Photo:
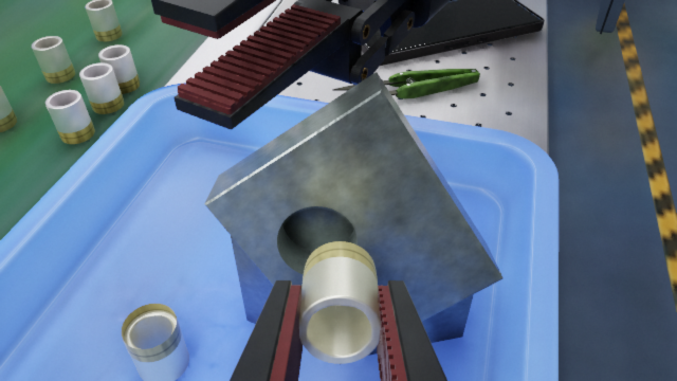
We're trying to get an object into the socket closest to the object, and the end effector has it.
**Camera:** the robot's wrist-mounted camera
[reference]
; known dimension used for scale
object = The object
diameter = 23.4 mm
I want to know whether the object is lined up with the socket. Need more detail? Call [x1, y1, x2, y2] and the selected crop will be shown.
[250, 180, 450, 380]
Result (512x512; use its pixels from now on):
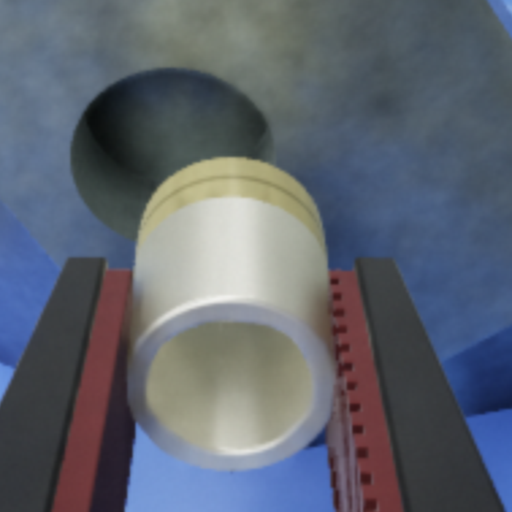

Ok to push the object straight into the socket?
Not yet. Shift the object 8.0 mm left and 1.8 mm toward the camera. Then push it straight in.
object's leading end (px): (231, 236)
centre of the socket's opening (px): (173, 160)
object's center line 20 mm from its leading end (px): (230, 332)
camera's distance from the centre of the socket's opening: 19.9 cm
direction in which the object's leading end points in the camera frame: [0.01, -0.41, 0.91]
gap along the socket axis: 15.9 mm
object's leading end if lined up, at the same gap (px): (168, 222)
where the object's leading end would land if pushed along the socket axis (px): (231, 174)
